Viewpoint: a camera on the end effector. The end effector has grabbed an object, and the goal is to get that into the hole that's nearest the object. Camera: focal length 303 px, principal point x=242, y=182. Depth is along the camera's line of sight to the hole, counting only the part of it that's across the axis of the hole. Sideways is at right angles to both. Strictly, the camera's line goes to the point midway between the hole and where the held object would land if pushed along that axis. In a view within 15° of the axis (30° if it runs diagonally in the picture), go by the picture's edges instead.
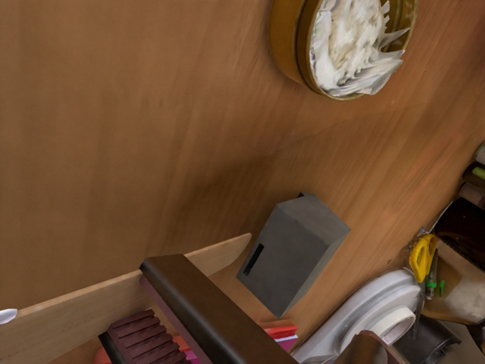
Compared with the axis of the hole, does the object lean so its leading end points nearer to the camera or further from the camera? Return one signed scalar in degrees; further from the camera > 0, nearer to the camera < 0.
17
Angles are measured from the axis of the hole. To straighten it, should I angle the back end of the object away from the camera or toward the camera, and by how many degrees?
Away from the camera, 17 degrees
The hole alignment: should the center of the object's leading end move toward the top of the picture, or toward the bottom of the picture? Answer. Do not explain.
Down
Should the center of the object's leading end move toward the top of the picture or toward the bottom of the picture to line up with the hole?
Down
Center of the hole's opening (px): x=253, y=260
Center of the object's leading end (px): x=244, y=246
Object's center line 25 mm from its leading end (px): x=231, y=252
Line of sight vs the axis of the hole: 38°
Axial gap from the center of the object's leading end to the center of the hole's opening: 2 mm
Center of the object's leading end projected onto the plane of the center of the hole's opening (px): x=246, y=245
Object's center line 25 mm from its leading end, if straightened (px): x=222, y=256
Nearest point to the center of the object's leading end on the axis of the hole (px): x=251, y=261
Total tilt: 17°
